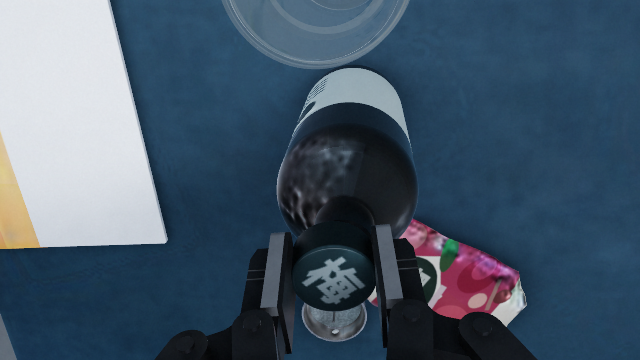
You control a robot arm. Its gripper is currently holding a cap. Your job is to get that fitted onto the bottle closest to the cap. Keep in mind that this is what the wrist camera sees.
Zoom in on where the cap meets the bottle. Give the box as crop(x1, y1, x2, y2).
crop(270, 190, 410, 330)
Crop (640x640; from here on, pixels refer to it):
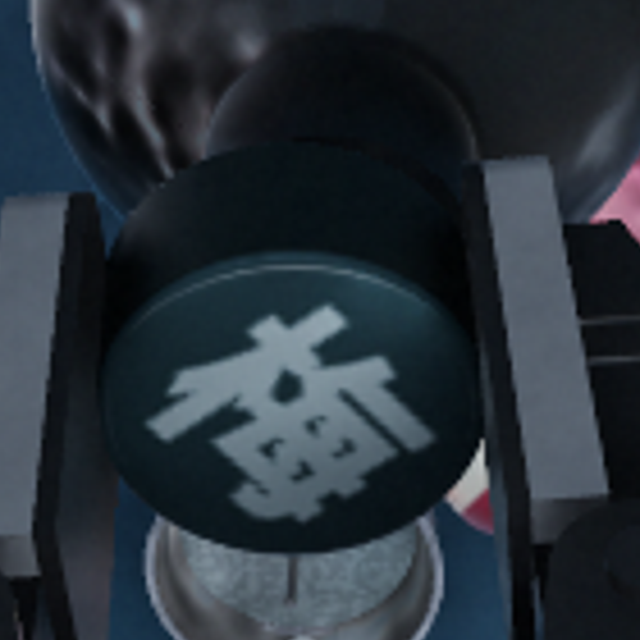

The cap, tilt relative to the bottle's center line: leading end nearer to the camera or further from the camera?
nearer

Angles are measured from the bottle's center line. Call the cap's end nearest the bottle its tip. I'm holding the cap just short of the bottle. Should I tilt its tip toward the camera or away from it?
Away from the camera.

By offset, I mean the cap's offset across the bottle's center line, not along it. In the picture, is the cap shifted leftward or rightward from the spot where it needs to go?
It's shifted leftward.

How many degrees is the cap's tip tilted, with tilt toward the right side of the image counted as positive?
-4.6°

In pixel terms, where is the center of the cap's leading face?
[289, 292]

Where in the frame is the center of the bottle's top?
[331, 265]

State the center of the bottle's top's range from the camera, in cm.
19.9 cm

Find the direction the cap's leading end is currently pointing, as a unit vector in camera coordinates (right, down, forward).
[0.01, -0.50, 0.86]

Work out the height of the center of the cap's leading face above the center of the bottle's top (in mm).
4.0 mm

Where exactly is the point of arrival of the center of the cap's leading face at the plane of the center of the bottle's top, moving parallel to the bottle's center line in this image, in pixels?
[292, 267]

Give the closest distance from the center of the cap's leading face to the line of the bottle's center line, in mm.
3.2 mm
